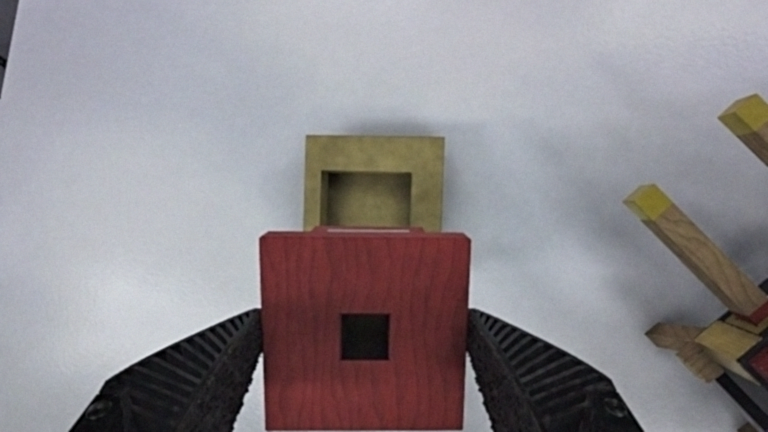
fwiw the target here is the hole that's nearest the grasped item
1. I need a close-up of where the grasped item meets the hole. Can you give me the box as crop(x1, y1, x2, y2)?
crop(180, 72, 540, 432)
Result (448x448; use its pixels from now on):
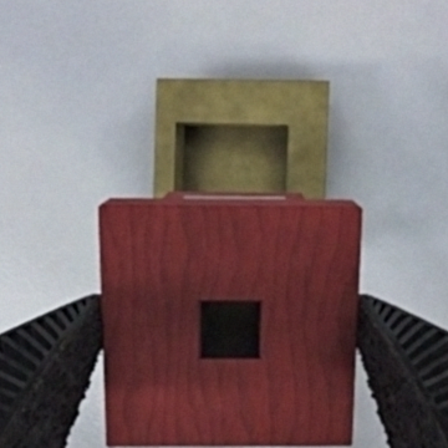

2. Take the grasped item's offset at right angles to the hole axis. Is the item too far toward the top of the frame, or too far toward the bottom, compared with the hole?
Too far toward the bottom

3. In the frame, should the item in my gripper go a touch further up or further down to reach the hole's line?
up

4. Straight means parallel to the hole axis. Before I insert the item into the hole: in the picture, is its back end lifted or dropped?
Dropped

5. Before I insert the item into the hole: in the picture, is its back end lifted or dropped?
Dropped
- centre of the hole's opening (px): [229, 180]
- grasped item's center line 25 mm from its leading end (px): [233, 278]

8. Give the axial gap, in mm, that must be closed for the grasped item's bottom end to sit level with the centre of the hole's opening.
Hard to tell when looking along the axis: probably 34 to 59 mm. A side view would help.
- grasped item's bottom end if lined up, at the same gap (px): [213, 183]
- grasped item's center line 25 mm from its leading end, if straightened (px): [224, 269]
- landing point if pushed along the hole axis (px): [247, 242]
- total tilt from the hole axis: 10°
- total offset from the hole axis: 31 mm
